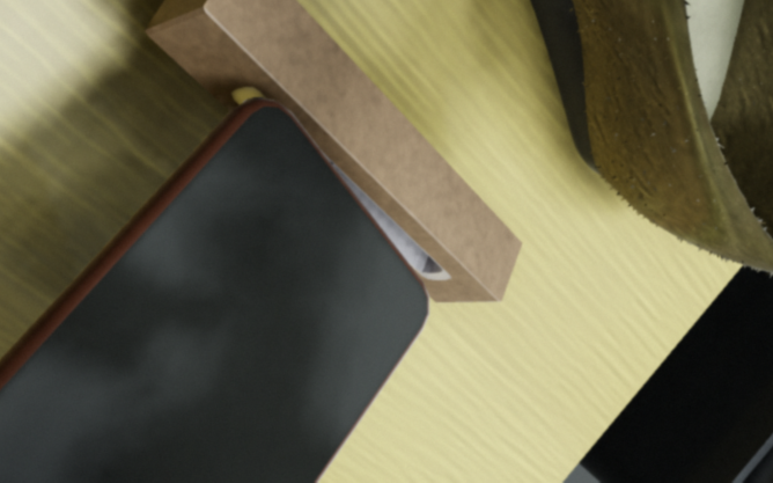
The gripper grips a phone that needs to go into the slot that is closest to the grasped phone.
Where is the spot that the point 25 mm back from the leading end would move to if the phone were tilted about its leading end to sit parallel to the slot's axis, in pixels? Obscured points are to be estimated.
[311, 288]

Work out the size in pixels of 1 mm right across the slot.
3.9

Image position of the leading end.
[353, 200]

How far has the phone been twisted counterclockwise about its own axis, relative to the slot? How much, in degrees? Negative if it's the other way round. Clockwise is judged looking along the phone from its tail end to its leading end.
1

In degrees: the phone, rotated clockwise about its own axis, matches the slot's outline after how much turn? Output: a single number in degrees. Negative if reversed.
1

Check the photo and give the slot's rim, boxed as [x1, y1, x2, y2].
[237, 95, 445, 273]

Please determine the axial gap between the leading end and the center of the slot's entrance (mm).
8.5

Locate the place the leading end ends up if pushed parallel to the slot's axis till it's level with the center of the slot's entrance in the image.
[366, 171]

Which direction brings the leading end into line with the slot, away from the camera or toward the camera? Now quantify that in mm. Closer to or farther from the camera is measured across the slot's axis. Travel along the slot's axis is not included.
13.9 mm away

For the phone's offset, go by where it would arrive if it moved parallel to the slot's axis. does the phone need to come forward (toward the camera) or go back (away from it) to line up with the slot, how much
back, 13.9 mm

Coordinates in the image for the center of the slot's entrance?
[348, 192]

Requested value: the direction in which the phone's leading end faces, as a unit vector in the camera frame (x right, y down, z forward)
[0.55, -0.71, 0.44]
